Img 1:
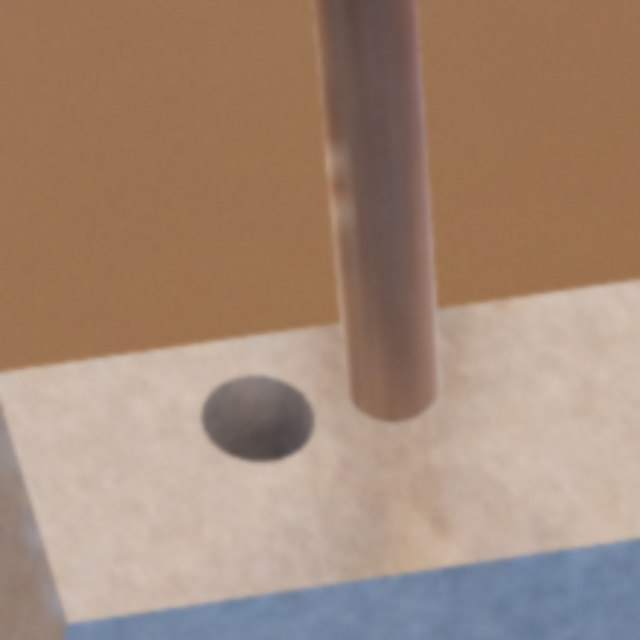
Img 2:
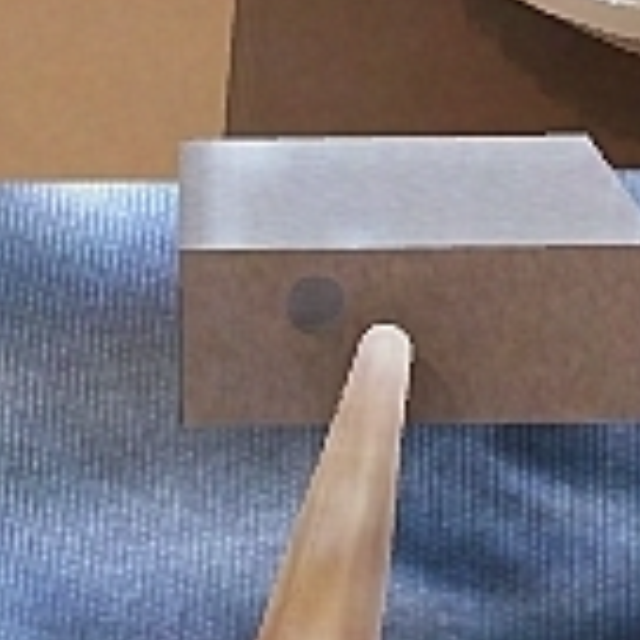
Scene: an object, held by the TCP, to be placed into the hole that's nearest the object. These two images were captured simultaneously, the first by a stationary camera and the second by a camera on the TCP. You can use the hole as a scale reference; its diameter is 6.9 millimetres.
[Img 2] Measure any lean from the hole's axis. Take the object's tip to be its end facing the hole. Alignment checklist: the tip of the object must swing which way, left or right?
left

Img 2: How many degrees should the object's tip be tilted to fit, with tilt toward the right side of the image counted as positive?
-4.5°

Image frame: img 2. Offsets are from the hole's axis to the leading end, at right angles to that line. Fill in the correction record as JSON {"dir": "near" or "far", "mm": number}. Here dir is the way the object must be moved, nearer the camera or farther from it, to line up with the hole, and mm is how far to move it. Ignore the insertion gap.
{"dir": "near", "mm": 5.2}

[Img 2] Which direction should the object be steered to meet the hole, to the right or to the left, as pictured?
It should be steered to the left.

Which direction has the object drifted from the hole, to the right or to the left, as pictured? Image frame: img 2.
It has drifted to the right.

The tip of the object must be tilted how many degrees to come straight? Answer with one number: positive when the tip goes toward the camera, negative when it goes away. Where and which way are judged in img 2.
+7.8°
